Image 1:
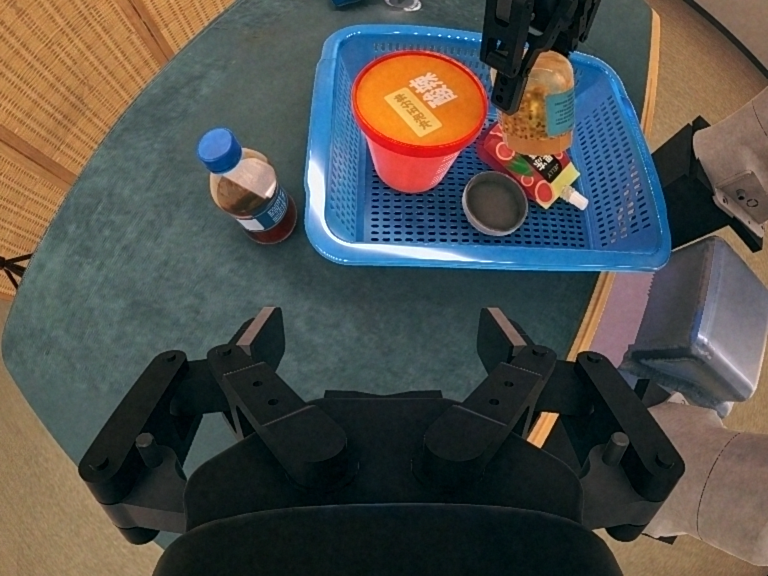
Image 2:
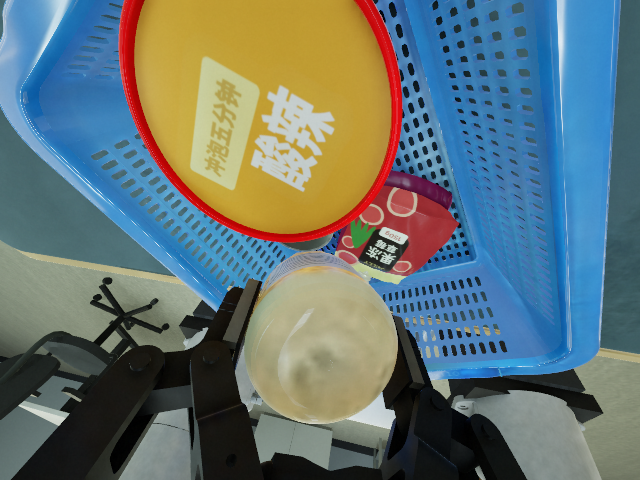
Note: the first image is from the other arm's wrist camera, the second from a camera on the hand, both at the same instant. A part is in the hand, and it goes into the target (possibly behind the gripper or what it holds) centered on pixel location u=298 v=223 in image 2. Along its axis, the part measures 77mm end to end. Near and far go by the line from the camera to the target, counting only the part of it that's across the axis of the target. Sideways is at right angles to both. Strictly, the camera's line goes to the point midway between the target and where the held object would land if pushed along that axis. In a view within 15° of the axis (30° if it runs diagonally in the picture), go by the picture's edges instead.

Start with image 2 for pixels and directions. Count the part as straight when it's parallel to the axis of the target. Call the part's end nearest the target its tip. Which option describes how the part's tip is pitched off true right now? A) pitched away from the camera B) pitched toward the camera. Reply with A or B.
A
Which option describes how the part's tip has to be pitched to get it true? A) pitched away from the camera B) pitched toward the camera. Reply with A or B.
B
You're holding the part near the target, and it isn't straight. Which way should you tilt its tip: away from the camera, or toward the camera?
toward
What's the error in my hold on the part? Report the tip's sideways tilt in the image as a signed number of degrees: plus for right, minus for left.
-6°
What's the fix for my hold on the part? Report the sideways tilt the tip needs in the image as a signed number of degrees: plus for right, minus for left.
6°
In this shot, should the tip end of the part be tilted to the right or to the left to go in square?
It should be tilted to the right.
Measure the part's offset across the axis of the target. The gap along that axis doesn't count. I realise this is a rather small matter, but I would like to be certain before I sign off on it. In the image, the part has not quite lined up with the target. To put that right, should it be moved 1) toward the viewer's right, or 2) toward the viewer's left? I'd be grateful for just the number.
2
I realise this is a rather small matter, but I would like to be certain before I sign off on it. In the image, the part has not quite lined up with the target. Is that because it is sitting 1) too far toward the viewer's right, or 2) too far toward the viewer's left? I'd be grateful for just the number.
1
